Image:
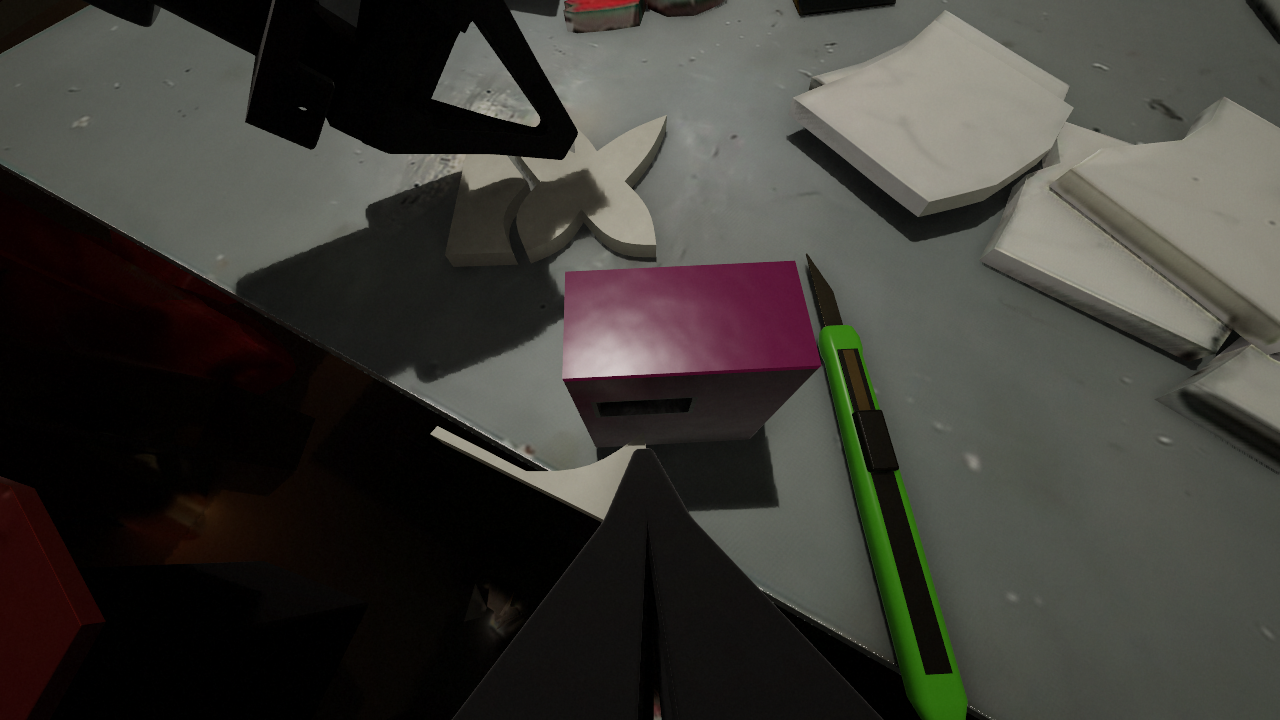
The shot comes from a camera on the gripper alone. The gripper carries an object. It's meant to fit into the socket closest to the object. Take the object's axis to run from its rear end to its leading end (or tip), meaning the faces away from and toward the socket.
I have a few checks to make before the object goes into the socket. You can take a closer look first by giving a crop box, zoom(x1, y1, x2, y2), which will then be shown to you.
zoom(550, 320, 730, 500)
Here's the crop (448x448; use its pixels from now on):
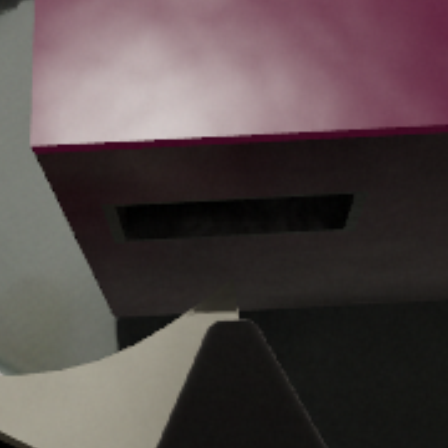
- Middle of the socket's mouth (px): [235, 218]
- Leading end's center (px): [234, 290]
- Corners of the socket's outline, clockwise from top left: [114, 206], [355, 193], [343, 229], [126, 240]
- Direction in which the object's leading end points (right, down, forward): [0.42, -0.80, 0.44]
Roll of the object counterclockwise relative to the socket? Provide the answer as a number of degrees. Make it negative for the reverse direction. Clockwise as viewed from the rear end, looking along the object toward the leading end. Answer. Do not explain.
1
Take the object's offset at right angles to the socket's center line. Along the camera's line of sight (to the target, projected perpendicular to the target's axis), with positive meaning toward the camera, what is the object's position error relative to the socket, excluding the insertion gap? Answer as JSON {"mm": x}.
{"mm": -9.1}
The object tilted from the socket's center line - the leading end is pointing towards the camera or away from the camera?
Away
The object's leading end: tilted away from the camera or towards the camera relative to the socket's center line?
Away
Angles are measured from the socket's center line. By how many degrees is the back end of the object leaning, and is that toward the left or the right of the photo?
27°, toward the left.
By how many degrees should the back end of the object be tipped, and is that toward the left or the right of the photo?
27°, toward the right.
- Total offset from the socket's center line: 9.2 mm
